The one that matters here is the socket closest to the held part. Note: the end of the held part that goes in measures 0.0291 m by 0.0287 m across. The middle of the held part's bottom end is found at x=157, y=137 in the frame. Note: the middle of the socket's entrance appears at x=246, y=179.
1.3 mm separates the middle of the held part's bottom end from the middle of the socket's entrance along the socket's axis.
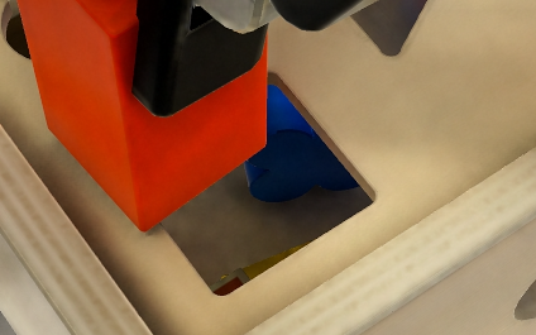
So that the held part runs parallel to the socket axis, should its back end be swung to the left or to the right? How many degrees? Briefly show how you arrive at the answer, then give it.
Lower end at x=157, y=137
10 mm back along its center line: x=154, y=107
If it were straight, that would be at x=150, y=107
The difference has a component of 3.4 px to the right
At about 5.74 px/mm, that's 3.4 / 5.74 = 0.6 mm
Its back end leans asin(0.6 / 10) = 3° that way, so its lower end points to the left
Final answer: 3 degrees left
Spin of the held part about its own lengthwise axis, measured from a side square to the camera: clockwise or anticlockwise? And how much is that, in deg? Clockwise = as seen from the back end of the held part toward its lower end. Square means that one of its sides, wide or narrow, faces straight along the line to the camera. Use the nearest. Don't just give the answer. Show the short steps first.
Across its lower end, its midline runs from x=93, y=181 to x=219, y=95
Square to the camera, that would run from x=77, y=145 to x=237, y=129
So it's rolled about 33° anticlockwise
Final answer: 33 degrees anticlockwise
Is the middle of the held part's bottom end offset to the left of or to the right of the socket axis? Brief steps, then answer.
Lower end at x=157, y=137, socket at x=246, y=179
Gap along the axis ≈ 1.3 mm
Pushed straight in, it lands at x=158, y=141
Its miss has a component of 79.6 px to the left
Scale that way ≈ 5.52 px/mm
Offset = 79.6 / 5.52 = 14.4 mm
Final answer: Left
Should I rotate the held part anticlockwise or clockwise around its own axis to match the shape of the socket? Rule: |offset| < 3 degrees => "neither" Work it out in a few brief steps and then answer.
Across its lower end, its midline runs from x=93, y=181 to x=219, y=95
Matched to the socket, that would run from x=88, y=175 to x=224, y=100
So it's rolled about 6° anticlockwise
Final answer: Clockwise
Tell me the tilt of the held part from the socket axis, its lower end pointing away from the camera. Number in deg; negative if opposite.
2
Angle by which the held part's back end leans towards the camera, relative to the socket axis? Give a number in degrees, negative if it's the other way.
2
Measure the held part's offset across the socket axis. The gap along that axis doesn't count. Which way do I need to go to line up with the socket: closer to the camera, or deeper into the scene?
Closer to the camera.
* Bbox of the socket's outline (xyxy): [113, 68, 380, 300]
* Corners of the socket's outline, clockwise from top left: x=113, y=160, x=272, y=68, x=380, y=198, x=218, y=300
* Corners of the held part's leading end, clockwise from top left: x=44, y=128, x=171, y=45, x=269, y=146, x=143, y=236
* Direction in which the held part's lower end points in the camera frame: [-0.10, 0.44, 0.89]
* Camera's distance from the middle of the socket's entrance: 25.2 cm
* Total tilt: 4 degrees
